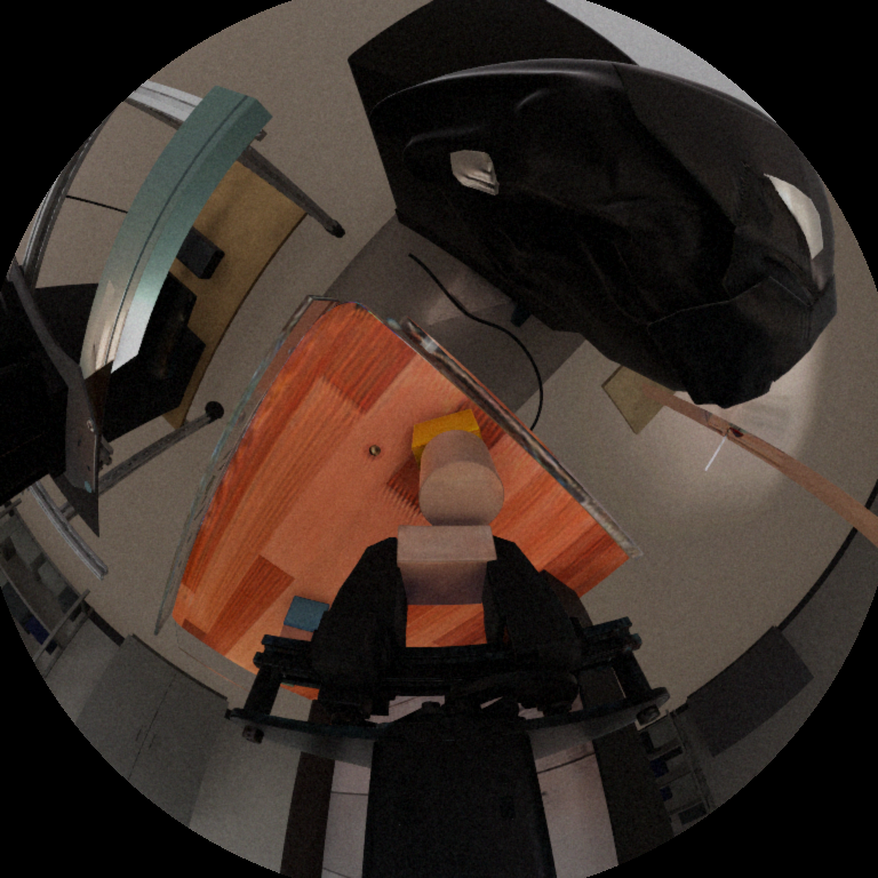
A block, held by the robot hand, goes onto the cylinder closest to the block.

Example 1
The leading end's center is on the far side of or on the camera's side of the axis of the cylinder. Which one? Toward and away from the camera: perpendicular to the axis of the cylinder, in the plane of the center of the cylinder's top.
far side
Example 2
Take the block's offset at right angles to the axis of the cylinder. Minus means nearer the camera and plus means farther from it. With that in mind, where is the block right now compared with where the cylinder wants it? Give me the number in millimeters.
+17.6 mm
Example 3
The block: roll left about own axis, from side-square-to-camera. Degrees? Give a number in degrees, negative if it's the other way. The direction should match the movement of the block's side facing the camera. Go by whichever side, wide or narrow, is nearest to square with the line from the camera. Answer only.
-6
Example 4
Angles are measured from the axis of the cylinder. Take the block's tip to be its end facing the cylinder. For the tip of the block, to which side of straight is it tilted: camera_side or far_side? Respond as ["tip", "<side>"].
["tip", "camera_side"]
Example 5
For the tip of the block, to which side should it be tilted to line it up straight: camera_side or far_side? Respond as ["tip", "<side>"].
["tip", "far_side"]
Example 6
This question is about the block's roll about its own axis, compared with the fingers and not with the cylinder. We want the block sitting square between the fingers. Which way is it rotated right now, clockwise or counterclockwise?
Right now it's rotated clockwise, by 6°.
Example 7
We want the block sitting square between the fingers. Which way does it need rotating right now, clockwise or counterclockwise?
It needs rotating counterclockwise, by 6°.
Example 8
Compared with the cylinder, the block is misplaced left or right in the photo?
Left
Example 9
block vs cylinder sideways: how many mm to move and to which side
8.6 mm, right
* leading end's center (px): (441, 551)
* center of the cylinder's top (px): (462, 500)
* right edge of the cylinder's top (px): (505, 495)
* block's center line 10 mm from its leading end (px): (443, 574)
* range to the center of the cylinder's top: 10.7 cm
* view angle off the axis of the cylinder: 33°
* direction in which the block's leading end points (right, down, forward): [-0.05, -0.55, 0.83]
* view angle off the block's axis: 54°
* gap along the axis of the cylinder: 4.3 mm
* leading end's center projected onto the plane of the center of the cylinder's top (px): (441, 543)
